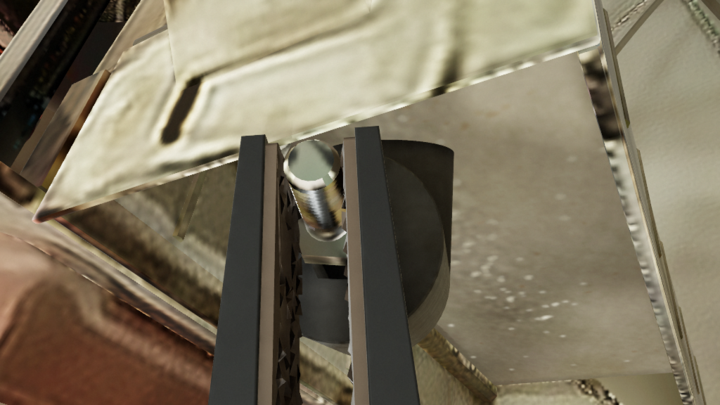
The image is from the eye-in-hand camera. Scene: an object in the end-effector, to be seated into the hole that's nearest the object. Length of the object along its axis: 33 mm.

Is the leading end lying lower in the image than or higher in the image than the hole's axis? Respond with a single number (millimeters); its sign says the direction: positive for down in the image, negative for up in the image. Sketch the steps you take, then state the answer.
Leading end at (330, 230), hole at (342, 241)
Gap along the axis ≈ 8.1 mm
Pushed straight in, it lands at (338, 240)
Its miss has a component of 1.0 px up in the image
Scale that way ≈ 4.17 px/mm
Offset = 1.0 / 4.17 = 0.2 mm
So: -0.2
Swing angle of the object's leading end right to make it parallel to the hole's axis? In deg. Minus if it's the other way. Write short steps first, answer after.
Leading end at (330, 230)
30 mm back along its center line: (313, 169)
If it were straight, that would be at (292, 182)
The difference has a component of 20.0 px right
At about 5.63 px/mm, that's 20.0 / 5.63 = 3.6 mm
Its tail end leans asin(3.6 / 30) = 7° that way, so its leading end points left
So: 7
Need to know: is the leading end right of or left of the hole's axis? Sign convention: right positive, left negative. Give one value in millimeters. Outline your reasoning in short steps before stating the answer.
Leading end at (330, 230), hole at (342, 241)
Gap along the axis ≈ 8.1 mm
Pushed straight in, it lands at (338, 240)
Its miss has a component of 4.2 px left
Scale that way ≈ 4.23 px/mm
Offset = 4.2 / 4.23 = 1.0 mm
So: -1.0
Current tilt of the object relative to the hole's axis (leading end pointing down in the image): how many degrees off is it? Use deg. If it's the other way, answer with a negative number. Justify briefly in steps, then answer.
Leading end at (330, 230)
30 mm back along its center line: (313, 169)
If it were straight, that would be at (292, 182)
The difference has a component of 12.5 px up in the image
At about 5.4 px/mm, that's 12.5 / 5.4 = 2.3 mm
Its tail end leans asin(2.3 / 30) = 4° that way, so its leading end points down in the image
So: 4
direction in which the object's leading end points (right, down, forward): [0.06, 0.40, 0.92]
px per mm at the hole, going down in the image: 4.2
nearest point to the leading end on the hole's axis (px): (335, 231)
